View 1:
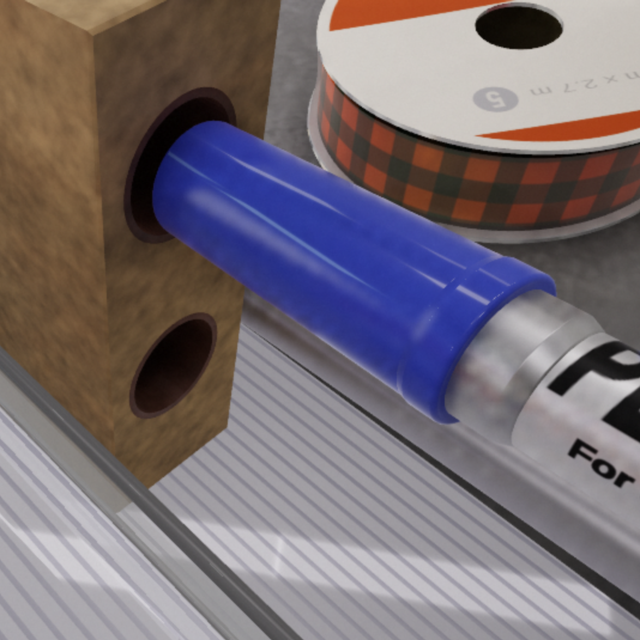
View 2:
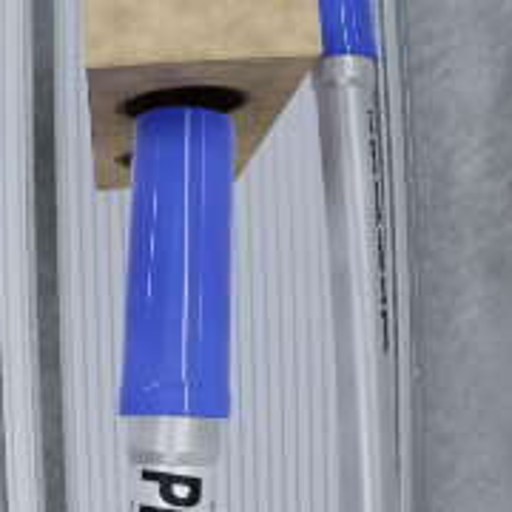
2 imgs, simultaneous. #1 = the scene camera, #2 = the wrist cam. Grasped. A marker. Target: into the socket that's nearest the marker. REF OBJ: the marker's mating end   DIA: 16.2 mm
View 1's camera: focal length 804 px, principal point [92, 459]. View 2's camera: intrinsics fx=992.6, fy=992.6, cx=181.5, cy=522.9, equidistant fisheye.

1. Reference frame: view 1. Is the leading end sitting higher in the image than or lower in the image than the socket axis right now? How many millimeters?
0 mm
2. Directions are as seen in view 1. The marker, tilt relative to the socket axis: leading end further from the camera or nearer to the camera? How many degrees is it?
9° further
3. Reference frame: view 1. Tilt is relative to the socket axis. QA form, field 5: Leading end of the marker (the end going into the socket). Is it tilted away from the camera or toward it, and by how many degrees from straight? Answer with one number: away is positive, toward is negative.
9°
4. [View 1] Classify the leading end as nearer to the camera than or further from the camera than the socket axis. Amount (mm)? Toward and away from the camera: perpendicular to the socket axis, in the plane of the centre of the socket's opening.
0 mm
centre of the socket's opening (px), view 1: [182, 169]
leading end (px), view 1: [196, 178]
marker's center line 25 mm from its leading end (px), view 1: [332, 258]
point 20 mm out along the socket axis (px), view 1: [296, 234]
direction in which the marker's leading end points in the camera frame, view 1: [-0.55, -0.58, 0.60]
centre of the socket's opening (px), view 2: [184, 104]
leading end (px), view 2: [184, 122]
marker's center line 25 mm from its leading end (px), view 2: [179, 275]
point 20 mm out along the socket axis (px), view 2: [195, 226]
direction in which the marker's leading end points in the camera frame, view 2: [0.03, -1.00, -0.05]
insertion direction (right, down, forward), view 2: [-0.09, -0.98, -0.16]
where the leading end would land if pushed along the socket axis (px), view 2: [182, 104]
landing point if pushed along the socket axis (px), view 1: [180, 169]
